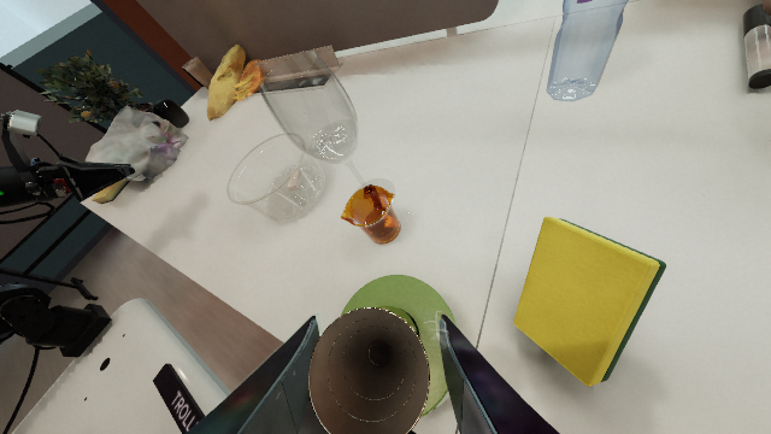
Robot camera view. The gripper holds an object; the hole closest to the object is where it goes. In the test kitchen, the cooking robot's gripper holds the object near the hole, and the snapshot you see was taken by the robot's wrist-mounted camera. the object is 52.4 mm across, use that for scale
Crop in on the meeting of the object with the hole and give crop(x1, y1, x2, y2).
crop(160, 160, 430, 430)
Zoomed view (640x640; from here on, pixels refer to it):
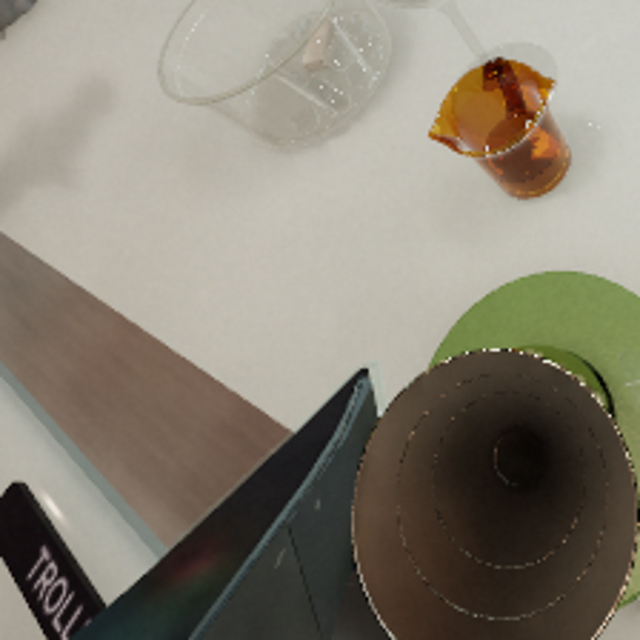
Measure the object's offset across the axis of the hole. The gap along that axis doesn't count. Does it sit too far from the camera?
No.
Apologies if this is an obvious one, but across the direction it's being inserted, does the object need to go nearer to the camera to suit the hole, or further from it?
further
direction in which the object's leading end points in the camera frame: [0.06, 0.37, 0.93]
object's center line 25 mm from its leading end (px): [532, 431]
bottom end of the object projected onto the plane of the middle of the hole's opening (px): [553, 428]
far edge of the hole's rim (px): [487, 401]
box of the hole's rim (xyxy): [483, 348, 615, 505]
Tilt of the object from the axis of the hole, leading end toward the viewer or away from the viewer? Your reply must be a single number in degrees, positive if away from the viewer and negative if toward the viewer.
19
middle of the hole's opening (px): [547, 421]
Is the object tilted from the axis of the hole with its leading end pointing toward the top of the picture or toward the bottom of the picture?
up
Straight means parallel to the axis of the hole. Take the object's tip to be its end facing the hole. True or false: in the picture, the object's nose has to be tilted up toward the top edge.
False
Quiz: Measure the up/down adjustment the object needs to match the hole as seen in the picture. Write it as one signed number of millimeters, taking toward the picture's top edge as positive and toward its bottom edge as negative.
+1.6 mm
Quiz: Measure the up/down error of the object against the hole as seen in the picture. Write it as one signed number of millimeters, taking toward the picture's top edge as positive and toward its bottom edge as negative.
-1.6 mm
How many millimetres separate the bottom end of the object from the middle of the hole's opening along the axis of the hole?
Can't tell exactly from this far: about 15 to 41 mm. A closer look would settle it.
